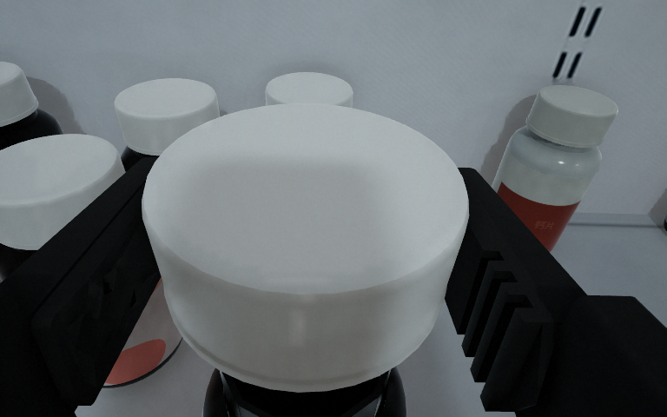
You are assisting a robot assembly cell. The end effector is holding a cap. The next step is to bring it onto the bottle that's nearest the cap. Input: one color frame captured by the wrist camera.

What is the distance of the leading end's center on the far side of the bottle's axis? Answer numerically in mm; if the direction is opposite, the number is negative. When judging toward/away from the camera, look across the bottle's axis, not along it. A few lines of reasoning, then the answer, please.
Leading end at (308, 258), bottle at (306, 338)
Gap along the axis ≈ 32.7 mm
Pushed straight on, it lands at (307, 356)
Its miss has a component of 17.9 px nearer to the camera
Scale that way ≈ 3.84 px/mm
Offset = 17.9 / 3.84 = 4.7 mm
Final answer: -4.7

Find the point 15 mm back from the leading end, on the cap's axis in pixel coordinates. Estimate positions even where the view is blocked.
(309, 191)

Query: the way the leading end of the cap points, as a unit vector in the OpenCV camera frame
[-0.05, 0.77, 0.64]

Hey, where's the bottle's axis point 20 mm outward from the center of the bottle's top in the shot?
(307, 283)

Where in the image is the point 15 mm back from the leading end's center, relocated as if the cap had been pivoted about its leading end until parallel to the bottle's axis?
(309, 190)
